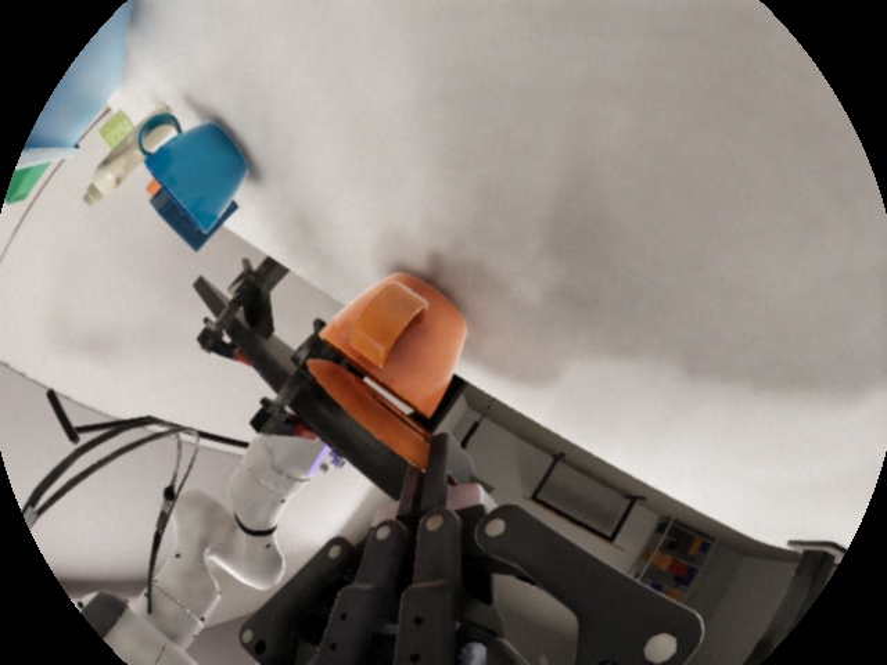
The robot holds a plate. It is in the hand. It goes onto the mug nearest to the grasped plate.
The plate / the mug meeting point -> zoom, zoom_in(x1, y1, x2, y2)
zoom_in(250, 220, 520, 490)
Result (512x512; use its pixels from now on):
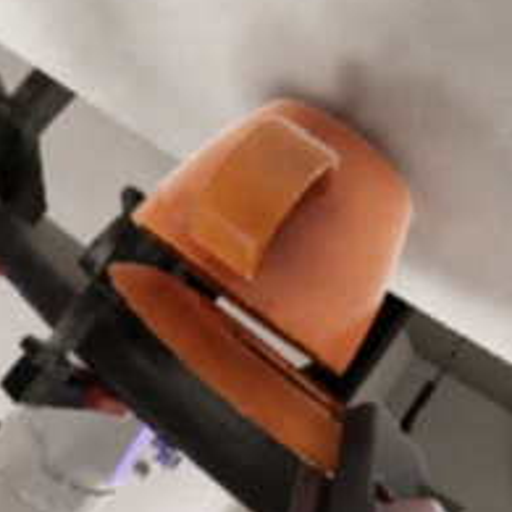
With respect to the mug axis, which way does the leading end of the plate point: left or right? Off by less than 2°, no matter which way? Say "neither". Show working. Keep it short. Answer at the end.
Leading end at x=282, y=360
10 mm back along its center line: x=258, y=390
If it were straight, that would be at x=259, y=391
The difference has a component of 2.0 px left
At about 3.92 px/mm, that's 2.0 / 3.92 = 0.5 mm
Its tail end leans asin(0.5 / 10) = 3° that way, so its leading end points right
Final answer: right
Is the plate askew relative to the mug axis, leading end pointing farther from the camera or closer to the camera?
closer
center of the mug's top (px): x=232, y=299
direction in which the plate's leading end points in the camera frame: [0.61, -0.75, 0.23]
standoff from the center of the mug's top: 4.2 mm
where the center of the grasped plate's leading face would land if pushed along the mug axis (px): x=292, y=347
